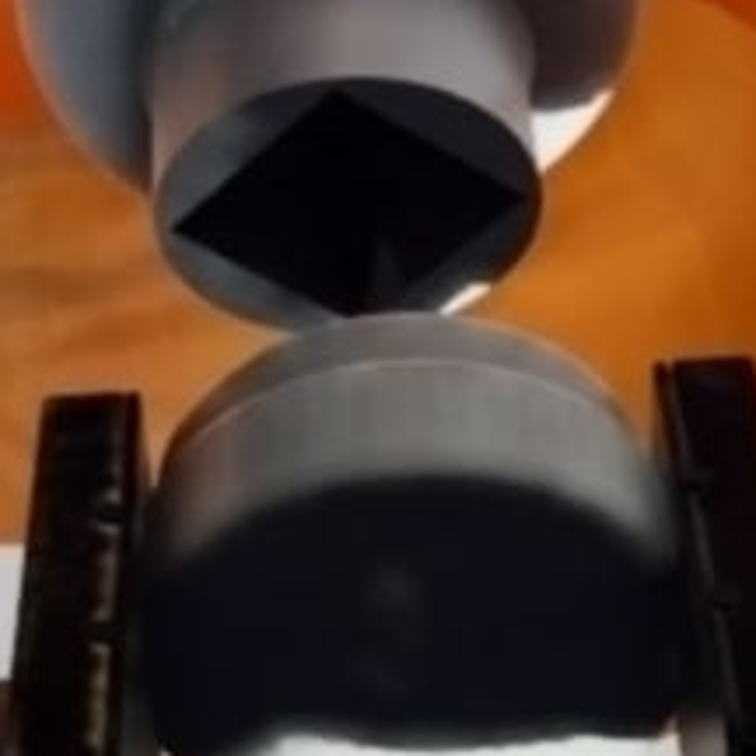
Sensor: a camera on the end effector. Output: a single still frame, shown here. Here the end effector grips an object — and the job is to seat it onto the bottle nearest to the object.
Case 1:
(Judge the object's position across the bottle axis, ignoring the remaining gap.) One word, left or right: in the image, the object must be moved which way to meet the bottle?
left
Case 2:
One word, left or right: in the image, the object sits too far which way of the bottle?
right
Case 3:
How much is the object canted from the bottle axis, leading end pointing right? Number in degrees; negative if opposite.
0
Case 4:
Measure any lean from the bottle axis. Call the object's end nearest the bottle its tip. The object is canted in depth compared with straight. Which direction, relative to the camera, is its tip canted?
Away from the camera
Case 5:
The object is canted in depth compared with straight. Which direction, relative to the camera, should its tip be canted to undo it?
Toward the camera
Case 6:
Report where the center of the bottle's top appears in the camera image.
(348, 214)
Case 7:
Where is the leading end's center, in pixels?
(401, 495)
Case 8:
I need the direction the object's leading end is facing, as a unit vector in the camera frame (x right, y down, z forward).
[-0.05, -0.62, 0.78]
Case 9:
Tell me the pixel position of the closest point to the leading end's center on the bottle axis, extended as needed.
(368, 496)
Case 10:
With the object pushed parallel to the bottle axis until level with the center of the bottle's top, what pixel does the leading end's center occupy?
(377, 213)
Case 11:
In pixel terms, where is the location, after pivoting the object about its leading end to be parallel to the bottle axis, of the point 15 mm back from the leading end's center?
(415, 671)
